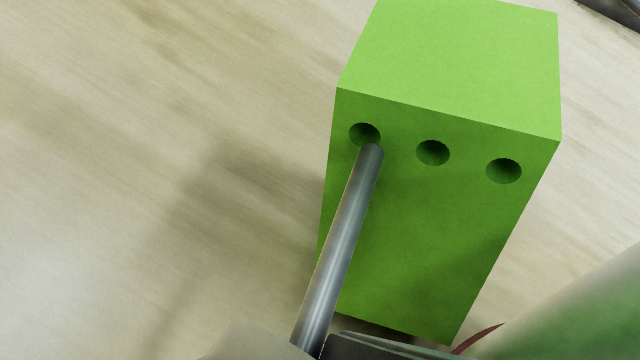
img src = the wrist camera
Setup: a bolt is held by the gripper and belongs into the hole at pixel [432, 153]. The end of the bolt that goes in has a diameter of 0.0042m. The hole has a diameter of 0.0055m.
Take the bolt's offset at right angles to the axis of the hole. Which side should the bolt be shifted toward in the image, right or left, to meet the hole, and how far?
Right, 10 mm
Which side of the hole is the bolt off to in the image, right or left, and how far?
Left, 10 mm
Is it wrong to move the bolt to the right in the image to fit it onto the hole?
No
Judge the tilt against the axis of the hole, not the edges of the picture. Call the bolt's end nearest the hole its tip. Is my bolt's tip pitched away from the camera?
No.
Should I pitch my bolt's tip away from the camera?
Yes.
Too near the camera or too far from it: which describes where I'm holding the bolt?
Too far from it.
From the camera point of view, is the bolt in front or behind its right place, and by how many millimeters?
Behind, 2 mm
